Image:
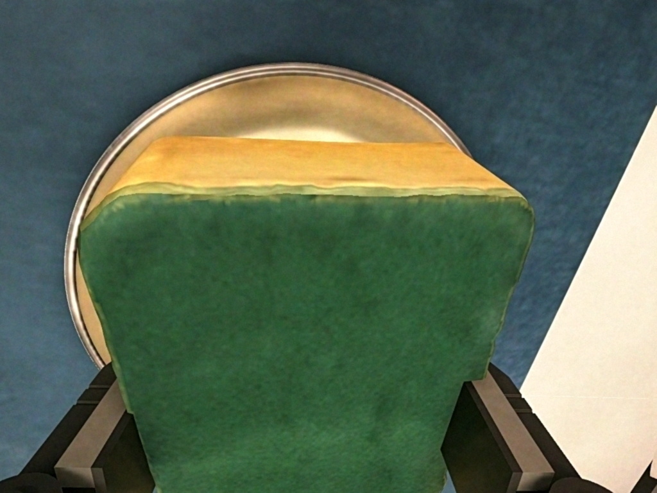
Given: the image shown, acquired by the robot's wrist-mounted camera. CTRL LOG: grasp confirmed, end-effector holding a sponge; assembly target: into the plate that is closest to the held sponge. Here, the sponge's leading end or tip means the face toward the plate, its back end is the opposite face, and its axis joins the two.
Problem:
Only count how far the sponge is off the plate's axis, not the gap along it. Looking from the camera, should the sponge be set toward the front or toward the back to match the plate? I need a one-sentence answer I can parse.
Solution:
It should be set toward the back.
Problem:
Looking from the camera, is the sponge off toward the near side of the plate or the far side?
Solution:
Near side
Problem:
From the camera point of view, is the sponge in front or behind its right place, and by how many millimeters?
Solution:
In front, 1.1 mm
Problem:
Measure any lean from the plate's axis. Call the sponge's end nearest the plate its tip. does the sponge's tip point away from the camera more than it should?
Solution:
no
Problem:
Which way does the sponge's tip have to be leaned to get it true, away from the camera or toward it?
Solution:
Away
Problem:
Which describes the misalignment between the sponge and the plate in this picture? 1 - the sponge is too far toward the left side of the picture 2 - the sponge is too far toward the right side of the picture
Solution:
1
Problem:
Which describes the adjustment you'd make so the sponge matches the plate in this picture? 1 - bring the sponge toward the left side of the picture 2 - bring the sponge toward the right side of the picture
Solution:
2
